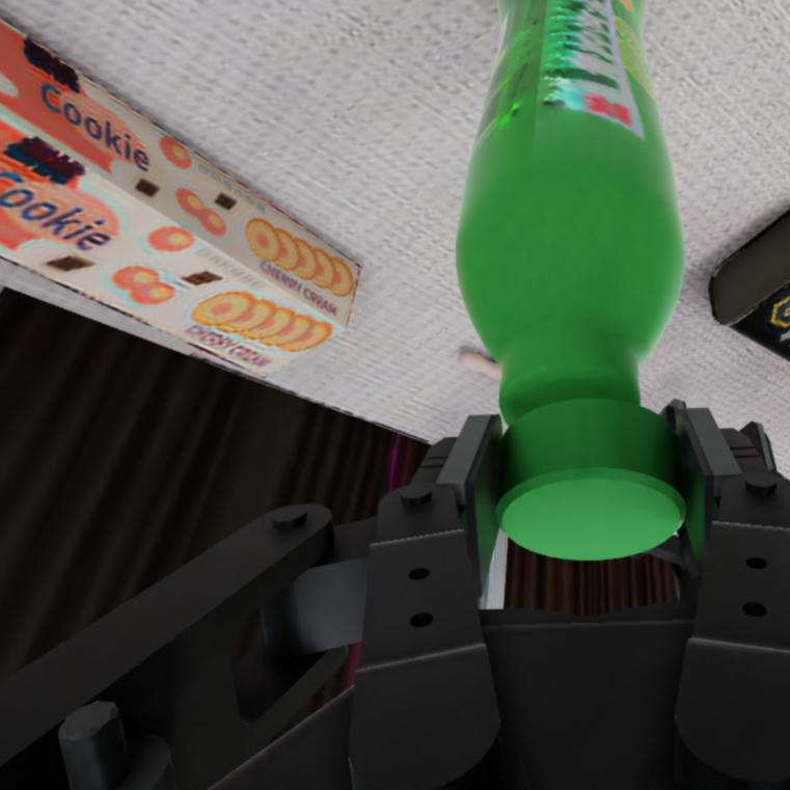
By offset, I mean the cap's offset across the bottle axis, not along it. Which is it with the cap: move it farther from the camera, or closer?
Move it farther from the camera, 1.7 mm.
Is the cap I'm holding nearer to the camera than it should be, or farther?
It's nearer than it should be.
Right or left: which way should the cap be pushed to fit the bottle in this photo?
It should be pushed to the left.
